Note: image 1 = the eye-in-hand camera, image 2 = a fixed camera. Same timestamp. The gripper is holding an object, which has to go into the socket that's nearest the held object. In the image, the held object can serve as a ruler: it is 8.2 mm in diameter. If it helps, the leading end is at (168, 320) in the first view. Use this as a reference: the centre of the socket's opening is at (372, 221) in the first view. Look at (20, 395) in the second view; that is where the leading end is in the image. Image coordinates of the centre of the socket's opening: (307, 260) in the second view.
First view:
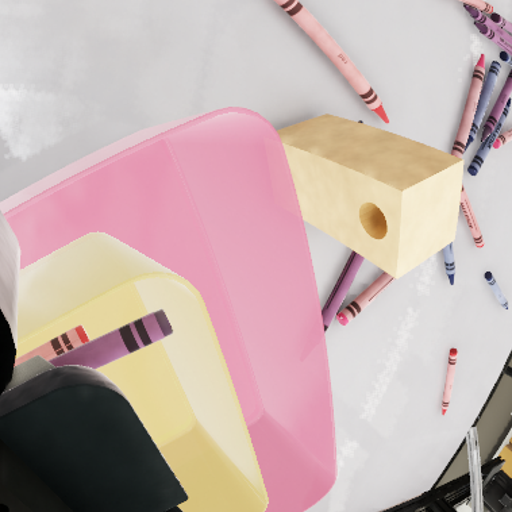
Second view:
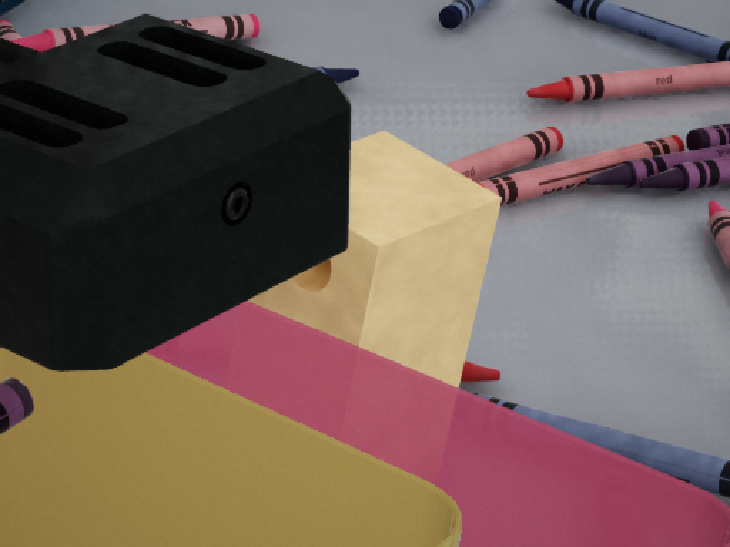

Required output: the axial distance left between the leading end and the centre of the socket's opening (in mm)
77.9
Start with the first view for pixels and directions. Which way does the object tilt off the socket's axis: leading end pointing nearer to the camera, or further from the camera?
nearer
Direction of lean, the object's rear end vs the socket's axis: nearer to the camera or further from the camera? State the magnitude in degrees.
9° further
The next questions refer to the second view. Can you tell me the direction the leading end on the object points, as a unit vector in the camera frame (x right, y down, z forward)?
[0.63, -0.42, 0.65]
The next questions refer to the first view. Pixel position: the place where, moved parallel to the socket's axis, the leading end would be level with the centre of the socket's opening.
(364, 218)
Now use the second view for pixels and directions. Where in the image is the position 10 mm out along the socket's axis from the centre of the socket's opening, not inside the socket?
(273, 273)
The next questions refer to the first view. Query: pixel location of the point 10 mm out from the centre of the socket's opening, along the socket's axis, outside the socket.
(353, 231)
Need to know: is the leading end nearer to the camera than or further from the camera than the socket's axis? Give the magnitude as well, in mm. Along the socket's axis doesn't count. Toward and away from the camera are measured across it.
3.8 mm further
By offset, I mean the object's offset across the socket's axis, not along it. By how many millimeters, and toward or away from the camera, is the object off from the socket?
3.8 mm away from the camera.
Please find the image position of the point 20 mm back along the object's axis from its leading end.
(106, 349)
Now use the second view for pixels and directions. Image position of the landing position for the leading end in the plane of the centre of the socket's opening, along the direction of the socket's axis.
(307, 279)
